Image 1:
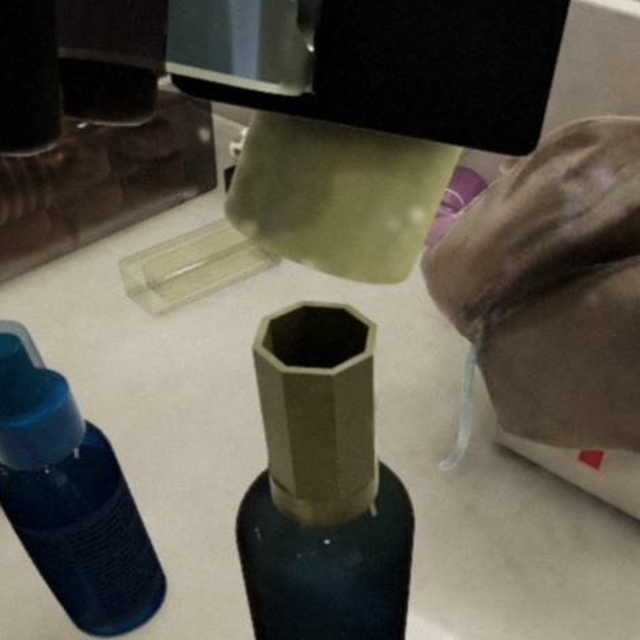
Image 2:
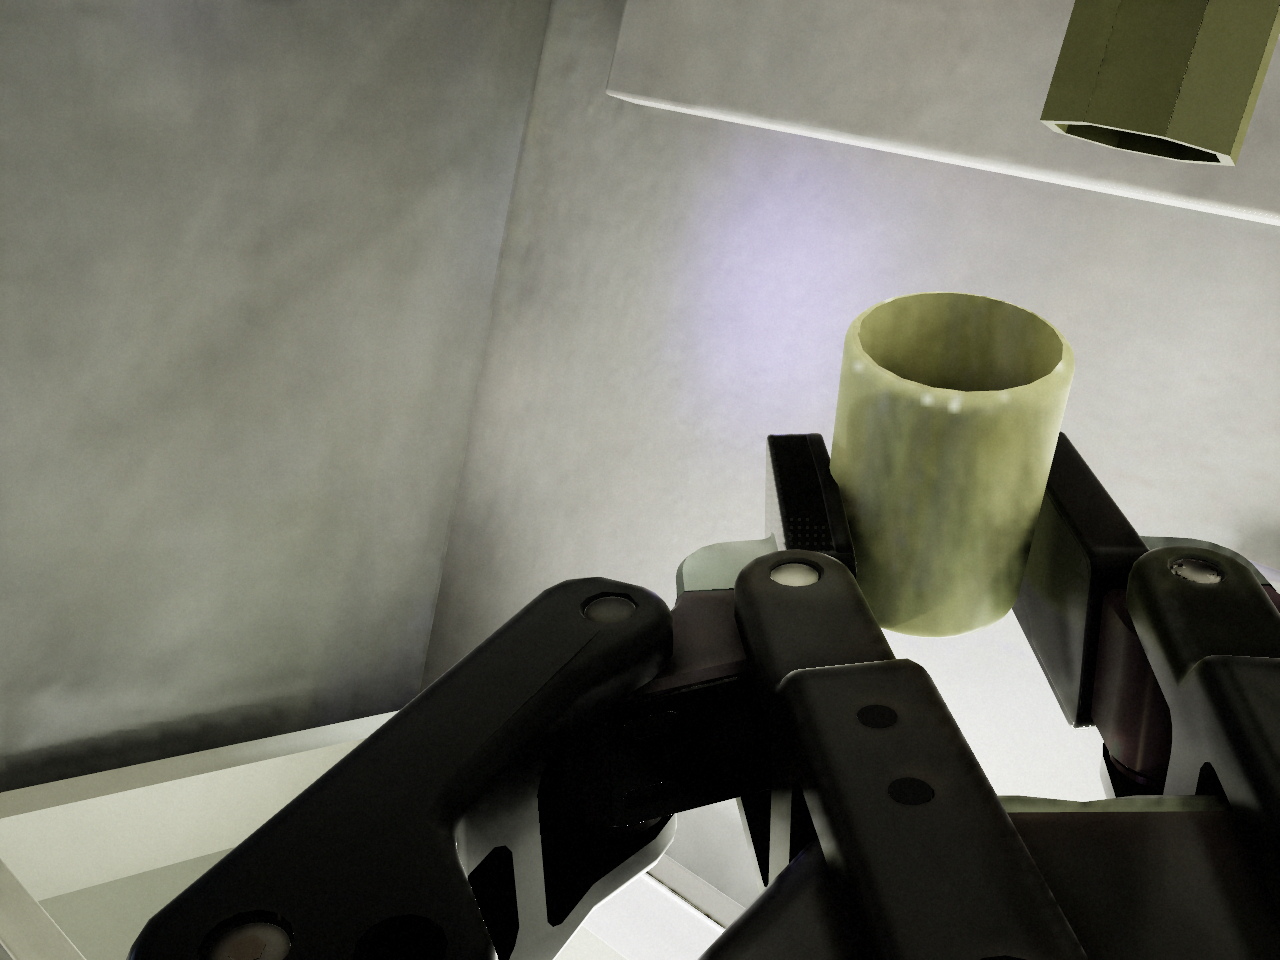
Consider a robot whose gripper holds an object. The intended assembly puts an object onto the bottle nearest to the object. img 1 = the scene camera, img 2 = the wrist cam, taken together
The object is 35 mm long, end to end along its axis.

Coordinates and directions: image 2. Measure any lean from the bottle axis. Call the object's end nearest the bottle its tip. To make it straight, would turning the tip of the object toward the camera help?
No

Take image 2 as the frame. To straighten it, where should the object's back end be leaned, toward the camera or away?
It should be leaned toward the camera.

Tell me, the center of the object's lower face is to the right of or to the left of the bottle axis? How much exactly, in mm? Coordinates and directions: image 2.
left, 12 mm

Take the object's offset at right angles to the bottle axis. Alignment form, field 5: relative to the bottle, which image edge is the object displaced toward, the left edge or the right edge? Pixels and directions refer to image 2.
Left edge

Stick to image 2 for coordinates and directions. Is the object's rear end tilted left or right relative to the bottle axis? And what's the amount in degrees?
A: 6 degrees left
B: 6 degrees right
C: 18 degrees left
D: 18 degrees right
B

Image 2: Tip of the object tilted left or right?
Left

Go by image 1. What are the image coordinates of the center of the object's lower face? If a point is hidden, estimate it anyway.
(317, 248)

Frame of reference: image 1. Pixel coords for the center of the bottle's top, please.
(316, 336)

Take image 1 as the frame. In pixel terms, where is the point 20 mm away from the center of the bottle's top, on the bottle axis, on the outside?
(308, 229)

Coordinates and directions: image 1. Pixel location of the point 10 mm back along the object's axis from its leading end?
(341, 177)

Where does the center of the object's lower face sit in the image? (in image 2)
(959, 338)

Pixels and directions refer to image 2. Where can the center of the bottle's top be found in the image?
(1136, 143)

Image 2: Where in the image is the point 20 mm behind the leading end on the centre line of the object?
(938, 485)

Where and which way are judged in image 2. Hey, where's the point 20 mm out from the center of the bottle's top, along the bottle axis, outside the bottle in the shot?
(1078, 326)

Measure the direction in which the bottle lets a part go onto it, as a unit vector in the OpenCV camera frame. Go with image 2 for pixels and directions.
[0.23, -0.95, -0.22]

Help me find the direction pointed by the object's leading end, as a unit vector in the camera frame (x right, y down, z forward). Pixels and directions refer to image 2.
[-0.02, -0.81, -0.59]

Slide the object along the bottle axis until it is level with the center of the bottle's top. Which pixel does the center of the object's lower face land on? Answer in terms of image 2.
(1024, 115)

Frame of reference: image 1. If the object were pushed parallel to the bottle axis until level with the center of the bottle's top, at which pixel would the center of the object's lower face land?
(327, 384)

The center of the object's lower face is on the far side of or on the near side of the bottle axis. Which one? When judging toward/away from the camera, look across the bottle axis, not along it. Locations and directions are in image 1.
near side
